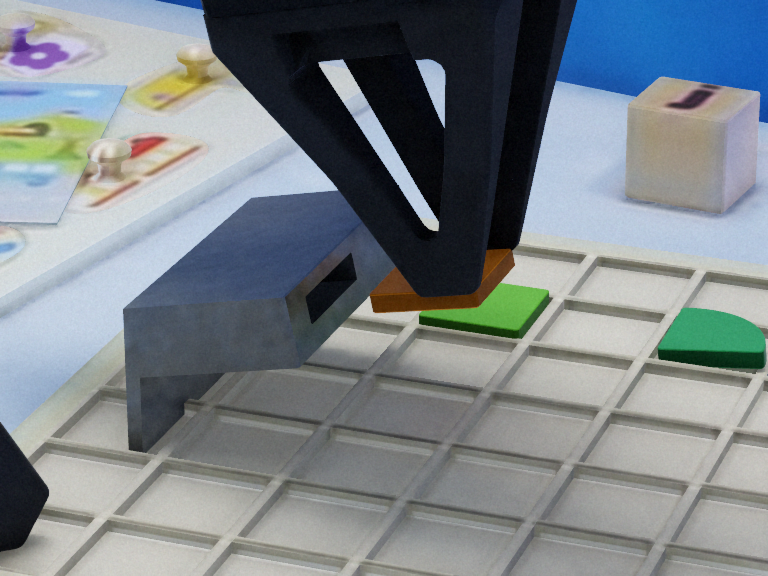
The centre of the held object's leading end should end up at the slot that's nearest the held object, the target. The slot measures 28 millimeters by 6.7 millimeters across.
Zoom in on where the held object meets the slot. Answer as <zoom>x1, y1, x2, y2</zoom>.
<zoom>270, 60, 610, 400</zoom>
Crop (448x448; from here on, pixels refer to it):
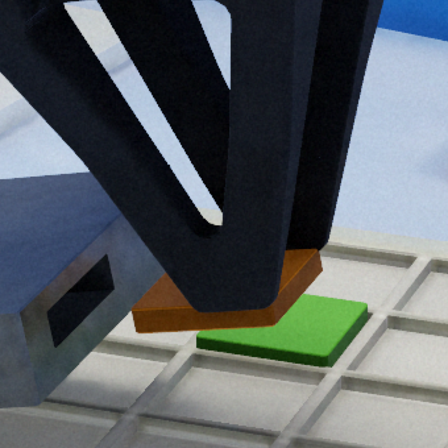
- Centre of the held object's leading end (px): [158, 293]
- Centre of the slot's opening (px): [81, 300]
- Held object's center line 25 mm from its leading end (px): [292, 285]
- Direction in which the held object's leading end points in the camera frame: [-0.91, 0.05, 0.41]
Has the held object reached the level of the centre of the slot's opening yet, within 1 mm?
No
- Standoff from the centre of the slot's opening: 8.2 mm
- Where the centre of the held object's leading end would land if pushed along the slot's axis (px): [115, 296]
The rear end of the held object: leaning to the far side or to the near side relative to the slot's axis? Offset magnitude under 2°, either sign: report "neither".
neither
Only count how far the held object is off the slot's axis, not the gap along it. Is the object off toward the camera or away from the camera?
away from the camera
